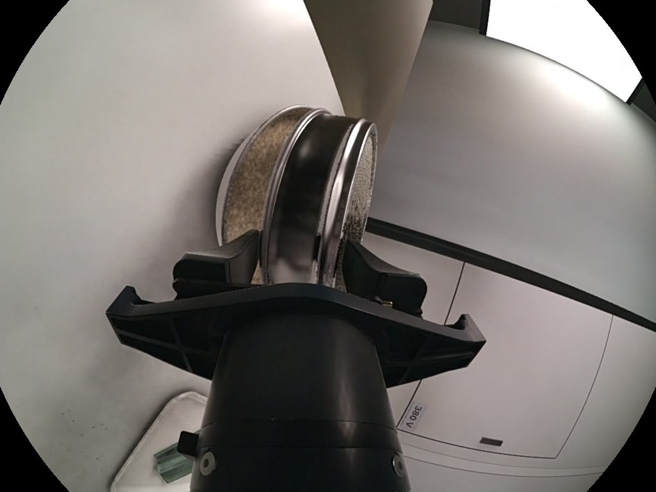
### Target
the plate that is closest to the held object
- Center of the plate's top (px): [299, 207]
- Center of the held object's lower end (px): [310, 215]
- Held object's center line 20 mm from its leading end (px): [329, 219]
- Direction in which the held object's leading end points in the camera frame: [-0.96, -0.22, 0.20]
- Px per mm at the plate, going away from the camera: 0.4
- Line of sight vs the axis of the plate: 61°
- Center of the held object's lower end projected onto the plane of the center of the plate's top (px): [293, 210]
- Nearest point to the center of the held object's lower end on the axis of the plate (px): [316, 212]

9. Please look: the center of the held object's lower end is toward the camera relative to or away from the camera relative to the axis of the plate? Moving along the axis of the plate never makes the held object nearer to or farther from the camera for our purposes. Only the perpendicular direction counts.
Toward

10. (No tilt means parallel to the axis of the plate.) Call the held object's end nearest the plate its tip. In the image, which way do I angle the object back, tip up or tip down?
Tip up

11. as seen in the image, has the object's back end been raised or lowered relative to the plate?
it's been raised.

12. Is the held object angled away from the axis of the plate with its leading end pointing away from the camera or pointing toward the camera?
Toward

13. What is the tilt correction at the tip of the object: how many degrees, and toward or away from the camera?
9° away from the camera

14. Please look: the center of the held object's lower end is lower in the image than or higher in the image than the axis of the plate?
Lower
